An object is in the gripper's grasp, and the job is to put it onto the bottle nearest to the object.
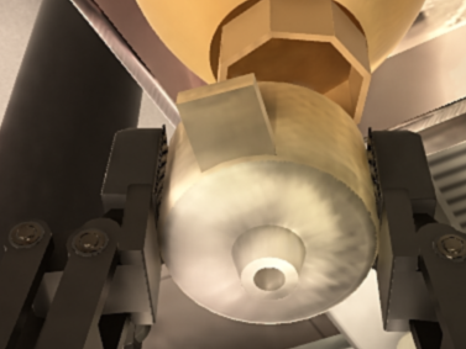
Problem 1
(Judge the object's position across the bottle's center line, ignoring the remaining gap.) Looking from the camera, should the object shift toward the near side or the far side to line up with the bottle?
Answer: Near side
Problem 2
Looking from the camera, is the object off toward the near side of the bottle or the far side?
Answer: Far side
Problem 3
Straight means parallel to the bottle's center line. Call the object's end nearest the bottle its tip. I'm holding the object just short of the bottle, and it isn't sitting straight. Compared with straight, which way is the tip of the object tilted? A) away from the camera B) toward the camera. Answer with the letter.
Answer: A
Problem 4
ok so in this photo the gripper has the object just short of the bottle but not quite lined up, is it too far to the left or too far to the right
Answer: too far to the left
